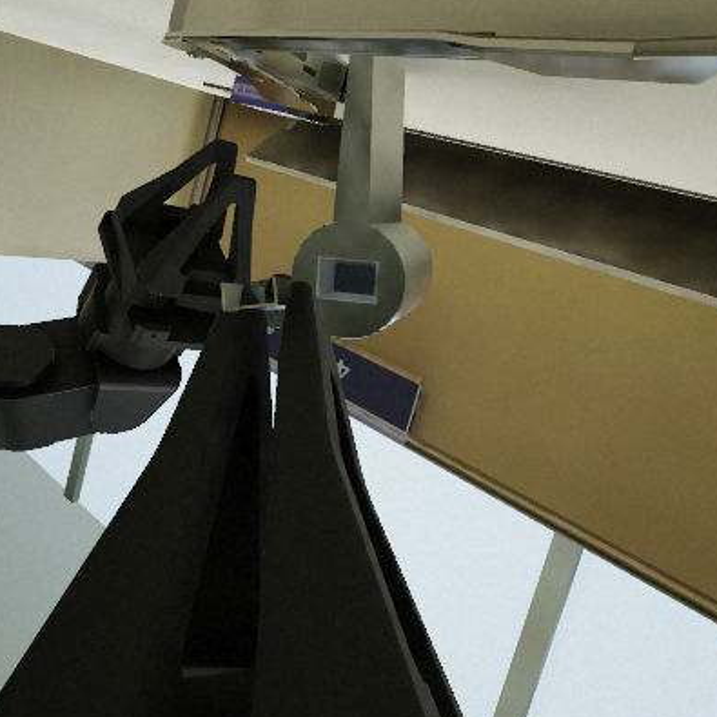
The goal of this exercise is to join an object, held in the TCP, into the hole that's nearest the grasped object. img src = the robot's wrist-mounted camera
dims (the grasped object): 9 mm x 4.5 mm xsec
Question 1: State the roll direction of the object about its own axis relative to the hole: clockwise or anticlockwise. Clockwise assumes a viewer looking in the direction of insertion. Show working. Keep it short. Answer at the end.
Across its leading end, its midline runs from [284, 284] to [286, 308]
Matched to the hole, that would run from [286, 284] to [284, 308]
So it's rolled about 11° anticlockwise
Answer: Anticlockwise
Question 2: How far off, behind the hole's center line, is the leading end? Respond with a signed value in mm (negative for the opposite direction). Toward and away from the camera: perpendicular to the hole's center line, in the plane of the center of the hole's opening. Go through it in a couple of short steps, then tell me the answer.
Leading end at [285, 296], hole at [346, 280]
Gap along the axis ≈ 35.6 mm
Pushed straight in, it lands at [339, 280]
Its miss has a component of 7.0 px away from the viewer
Scale that way ≈ 4.08 px/mm
Offset = 7.0 / 4.08 = 1.7 mm
Answer: +1.7
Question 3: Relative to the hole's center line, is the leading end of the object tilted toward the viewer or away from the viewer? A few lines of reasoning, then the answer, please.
If it were straight, the object would be seen about 22° from end-on
It's seen about 13° from end-on
Its rear end leans 22 - 13 = 9° toward the viewer, so its leading end points away from the viewer
Answer: Away
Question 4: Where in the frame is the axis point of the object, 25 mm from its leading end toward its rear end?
[249, 293]
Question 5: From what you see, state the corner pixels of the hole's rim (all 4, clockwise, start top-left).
[320, 258], [376, 263], [373, 302], [318, 296]
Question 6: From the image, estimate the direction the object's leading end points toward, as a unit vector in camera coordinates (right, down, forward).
[0.20, 0.08, 0.98]
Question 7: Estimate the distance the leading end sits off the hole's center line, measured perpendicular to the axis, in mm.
1.8 mm
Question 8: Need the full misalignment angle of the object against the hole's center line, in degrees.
11°
